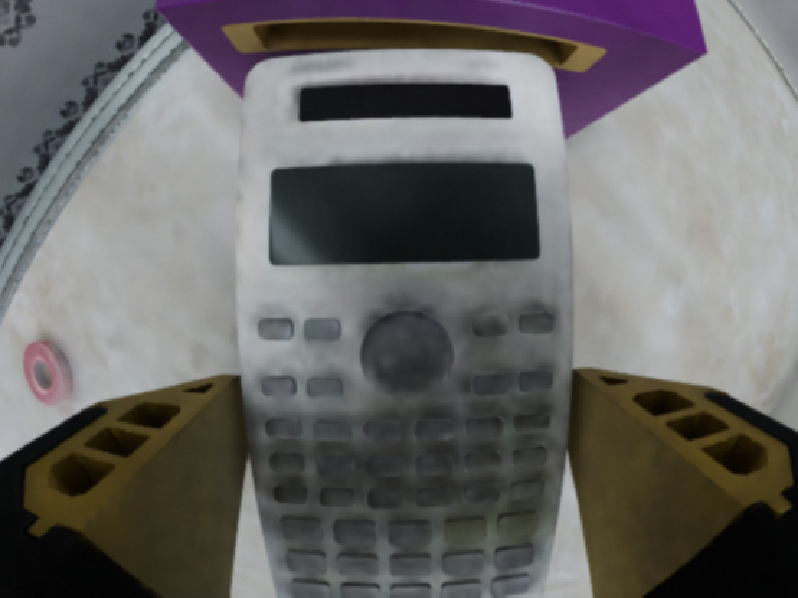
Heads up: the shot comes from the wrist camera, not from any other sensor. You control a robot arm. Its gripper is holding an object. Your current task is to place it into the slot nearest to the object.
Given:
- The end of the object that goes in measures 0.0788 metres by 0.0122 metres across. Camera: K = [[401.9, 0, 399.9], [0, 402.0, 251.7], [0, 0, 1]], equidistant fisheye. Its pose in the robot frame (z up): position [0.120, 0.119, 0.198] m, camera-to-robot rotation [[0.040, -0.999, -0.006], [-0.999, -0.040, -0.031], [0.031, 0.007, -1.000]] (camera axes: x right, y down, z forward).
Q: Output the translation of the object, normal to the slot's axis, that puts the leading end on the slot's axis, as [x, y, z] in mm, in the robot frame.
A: [0.0, -3.8, 7.3]
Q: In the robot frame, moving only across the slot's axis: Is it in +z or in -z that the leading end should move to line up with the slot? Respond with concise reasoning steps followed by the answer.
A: Move right ≈ 4.1 mm, along [0.00, -1.00, 0.03]
Move away from the camera ≈ -7.2 mm, along [0.00, -0.03, -1.00]
z: 4.1 × 0.03 + -7.2 × -1.0 = 7.3 mm
=> +z
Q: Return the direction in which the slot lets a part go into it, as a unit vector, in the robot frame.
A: [1.00, 0.00, 0.00]
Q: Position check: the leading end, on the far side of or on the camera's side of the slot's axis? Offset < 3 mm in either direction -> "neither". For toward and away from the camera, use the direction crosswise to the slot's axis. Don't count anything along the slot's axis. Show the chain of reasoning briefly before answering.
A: Leading end at (400, 59), slot at (417, 37)
Gap along the axis ≈ 2.9 mm
Pushed straight in, it lands at (400, 49)
Its miss has a component of 13.4 px away from the camera
Scale that way ≈ 1.87 px/mm
Offset = 13.4 / 1.87 = 7.2 mm
=> Far side
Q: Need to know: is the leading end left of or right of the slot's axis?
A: Left
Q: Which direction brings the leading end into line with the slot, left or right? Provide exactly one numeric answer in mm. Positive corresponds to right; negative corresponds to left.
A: 4.1
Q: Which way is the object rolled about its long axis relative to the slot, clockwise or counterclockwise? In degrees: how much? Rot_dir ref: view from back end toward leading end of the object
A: Counterclockwise, 2 deg
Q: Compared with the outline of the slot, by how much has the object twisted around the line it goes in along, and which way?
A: Anticlockwise, 2°.
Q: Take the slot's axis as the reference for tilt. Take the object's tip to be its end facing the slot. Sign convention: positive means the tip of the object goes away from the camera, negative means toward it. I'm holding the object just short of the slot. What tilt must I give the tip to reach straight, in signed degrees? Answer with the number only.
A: -5
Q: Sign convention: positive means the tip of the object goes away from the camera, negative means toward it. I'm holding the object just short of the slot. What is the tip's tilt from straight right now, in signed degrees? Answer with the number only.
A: 5
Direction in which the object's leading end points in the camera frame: [-0.02, -1.00, 0.08]
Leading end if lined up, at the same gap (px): (416, 47)
